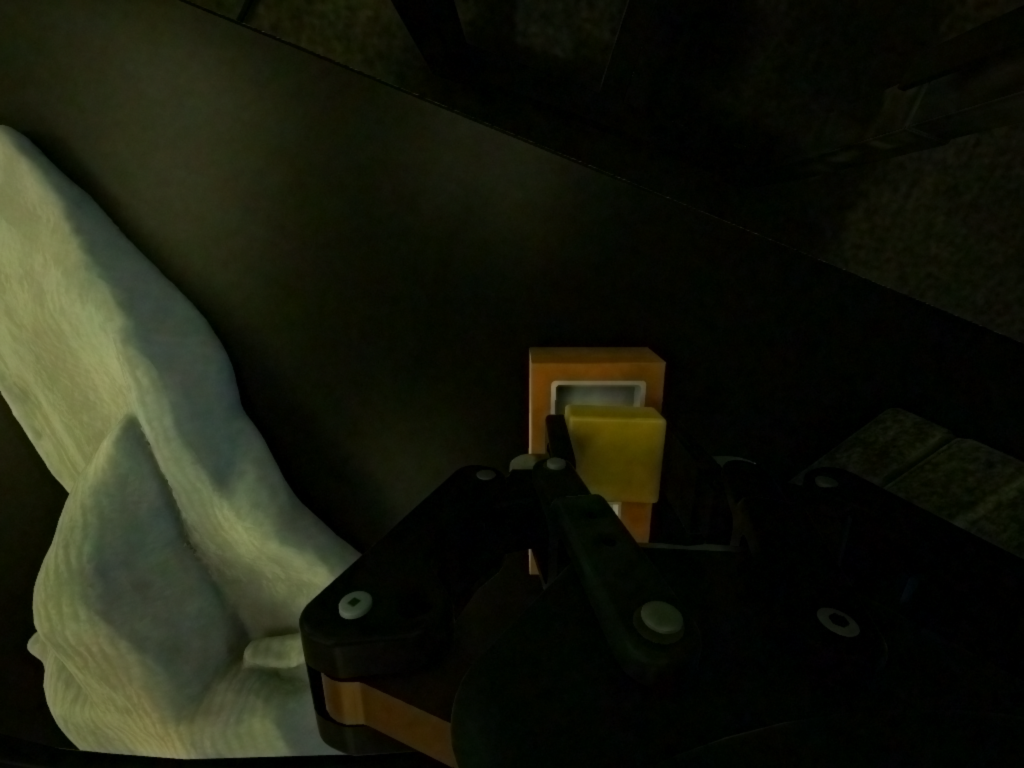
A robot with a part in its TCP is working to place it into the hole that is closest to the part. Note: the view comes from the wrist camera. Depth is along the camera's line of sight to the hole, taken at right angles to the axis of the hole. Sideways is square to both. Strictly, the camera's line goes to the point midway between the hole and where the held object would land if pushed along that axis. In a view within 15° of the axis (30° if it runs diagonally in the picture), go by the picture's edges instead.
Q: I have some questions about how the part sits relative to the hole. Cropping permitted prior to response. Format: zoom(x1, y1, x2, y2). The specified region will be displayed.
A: zoom(510, 300, 690, 480)
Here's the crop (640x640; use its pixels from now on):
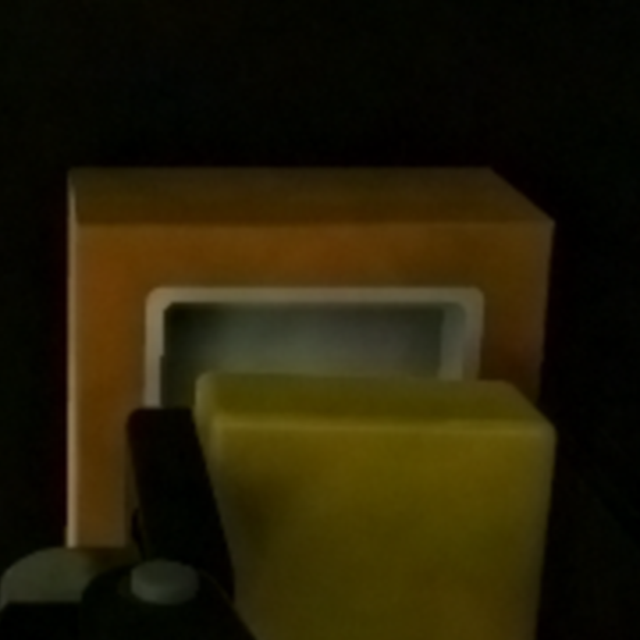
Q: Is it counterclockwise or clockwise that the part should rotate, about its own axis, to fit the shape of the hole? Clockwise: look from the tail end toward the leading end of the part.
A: Counterclockwise
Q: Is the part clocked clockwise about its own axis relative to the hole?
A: Yes
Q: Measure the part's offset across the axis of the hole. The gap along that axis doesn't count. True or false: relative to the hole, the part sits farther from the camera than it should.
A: True
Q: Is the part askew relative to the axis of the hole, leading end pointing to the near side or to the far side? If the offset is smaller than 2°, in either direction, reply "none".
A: Far side
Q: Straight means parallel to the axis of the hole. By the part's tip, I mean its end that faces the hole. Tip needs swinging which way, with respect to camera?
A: Toward the camera.
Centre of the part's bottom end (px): (344, 513)
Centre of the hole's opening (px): (308, 434)
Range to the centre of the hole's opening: 19.1 cm
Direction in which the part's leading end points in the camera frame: [0.02, -0.22, 0.97]
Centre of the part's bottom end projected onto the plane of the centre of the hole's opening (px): (315, 448)
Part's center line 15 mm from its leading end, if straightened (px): (373, 580)
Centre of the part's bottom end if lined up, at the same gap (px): (336, 499)
